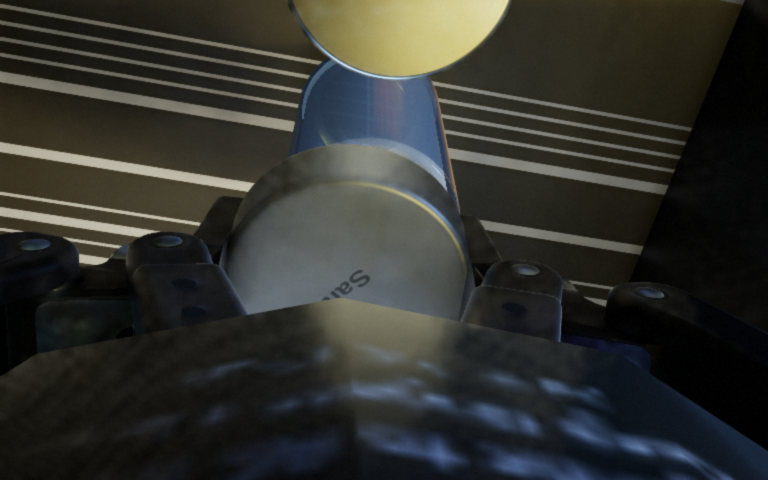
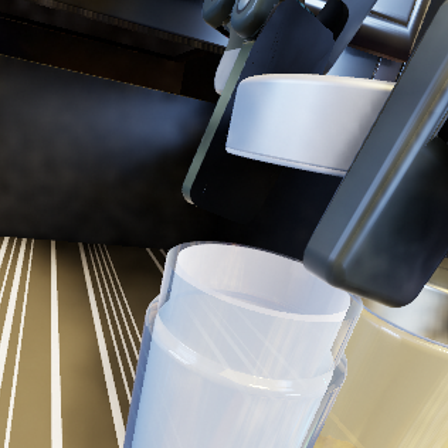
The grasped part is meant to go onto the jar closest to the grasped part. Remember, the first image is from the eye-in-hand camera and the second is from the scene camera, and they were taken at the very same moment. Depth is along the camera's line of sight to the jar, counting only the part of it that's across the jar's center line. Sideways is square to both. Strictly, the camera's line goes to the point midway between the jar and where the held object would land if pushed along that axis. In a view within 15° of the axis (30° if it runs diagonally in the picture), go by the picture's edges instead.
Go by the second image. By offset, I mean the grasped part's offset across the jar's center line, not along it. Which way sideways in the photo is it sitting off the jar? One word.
right

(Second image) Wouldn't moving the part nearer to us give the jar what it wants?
Yes

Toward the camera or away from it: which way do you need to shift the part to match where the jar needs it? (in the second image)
Toward
